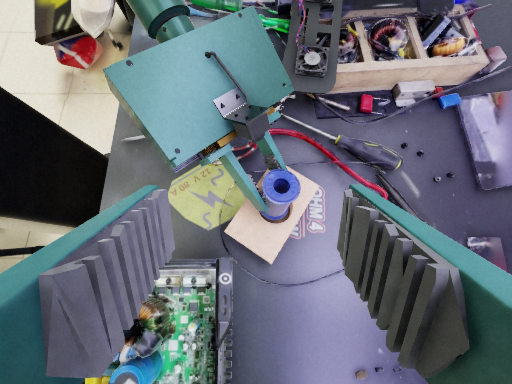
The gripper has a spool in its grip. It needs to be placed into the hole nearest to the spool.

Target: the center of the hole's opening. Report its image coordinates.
(275, 206)
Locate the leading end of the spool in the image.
(273, 204)
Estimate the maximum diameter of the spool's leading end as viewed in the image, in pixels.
32
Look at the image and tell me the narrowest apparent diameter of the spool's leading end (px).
29
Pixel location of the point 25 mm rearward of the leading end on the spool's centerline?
(277, 196)
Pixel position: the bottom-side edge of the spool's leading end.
(274, 220)
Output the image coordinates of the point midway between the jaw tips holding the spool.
(275, 197)
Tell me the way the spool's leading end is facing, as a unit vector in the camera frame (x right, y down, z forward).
[-0.09, 0.41, 0.91]
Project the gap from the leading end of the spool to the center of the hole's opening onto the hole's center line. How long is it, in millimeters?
Unclear from nearly end-on: probably 0 to 22 mm. A side view would help.
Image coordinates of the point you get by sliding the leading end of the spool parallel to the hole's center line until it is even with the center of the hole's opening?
(273, 205)
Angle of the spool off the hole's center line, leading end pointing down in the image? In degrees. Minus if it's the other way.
+8.8
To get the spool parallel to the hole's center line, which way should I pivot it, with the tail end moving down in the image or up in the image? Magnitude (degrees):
8.8° down
